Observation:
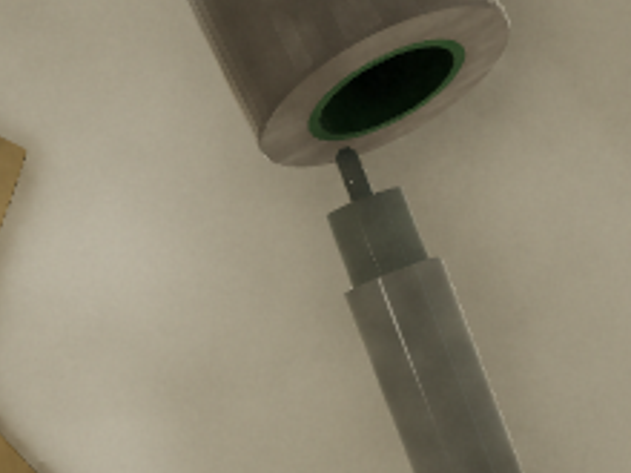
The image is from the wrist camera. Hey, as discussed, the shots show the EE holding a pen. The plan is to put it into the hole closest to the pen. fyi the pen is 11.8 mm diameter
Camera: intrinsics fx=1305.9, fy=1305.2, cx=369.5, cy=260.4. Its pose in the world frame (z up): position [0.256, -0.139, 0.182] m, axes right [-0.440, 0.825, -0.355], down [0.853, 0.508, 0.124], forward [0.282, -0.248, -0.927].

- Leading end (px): [342, 147]
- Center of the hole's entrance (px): [387, 92]
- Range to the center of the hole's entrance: 14.6 cm
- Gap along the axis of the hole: 2.6 mm
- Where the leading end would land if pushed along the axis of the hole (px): [332, 128]

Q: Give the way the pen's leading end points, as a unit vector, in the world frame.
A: [-0.62, -0.78, -0.05]

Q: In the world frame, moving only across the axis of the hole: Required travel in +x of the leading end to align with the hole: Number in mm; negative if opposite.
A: -6.6

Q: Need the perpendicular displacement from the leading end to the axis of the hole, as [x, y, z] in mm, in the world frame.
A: [-6.6, 3.6, -0.5]

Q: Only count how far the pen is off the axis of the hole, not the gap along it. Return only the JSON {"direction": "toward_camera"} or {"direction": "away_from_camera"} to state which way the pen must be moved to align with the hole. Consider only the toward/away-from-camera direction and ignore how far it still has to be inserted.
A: {"direction": "toward_camera"}

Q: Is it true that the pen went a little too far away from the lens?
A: Yes

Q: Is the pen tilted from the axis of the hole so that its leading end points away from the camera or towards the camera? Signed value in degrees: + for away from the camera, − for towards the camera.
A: -11

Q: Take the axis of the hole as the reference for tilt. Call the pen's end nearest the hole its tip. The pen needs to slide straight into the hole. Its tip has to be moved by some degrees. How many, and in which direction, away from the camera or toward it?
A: 11 degrees, away from the camera.

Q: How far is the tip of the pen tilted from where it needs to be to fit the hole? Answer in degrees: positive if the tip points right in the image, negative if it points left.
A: +7°

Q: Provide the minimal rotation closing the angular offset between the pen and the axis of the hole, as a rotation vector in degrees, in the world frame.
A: [6, -6, 10]
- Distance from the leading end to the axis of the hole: 7.5 mm
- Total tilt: 13°
